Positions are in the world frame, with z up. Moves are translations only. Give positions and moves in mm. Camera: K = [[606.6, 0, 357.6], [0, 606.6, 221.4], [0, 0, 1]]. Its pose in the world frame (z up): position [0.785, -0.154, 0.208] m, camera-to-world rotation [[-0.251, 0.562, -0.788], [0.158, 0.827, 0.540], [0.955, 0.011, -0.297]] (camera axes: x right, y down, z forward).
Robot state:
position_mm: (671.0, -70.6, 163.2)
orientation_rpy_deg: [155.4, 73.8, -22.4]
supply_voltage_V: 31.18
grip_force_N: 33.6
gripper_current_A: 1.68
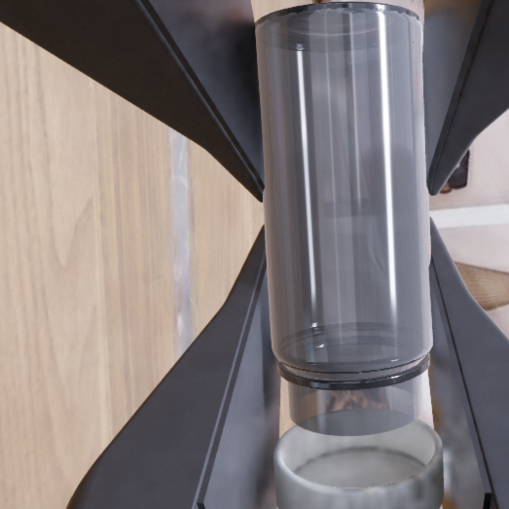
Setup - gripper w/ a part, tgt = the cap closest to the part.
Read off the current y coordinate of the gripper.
-70.6
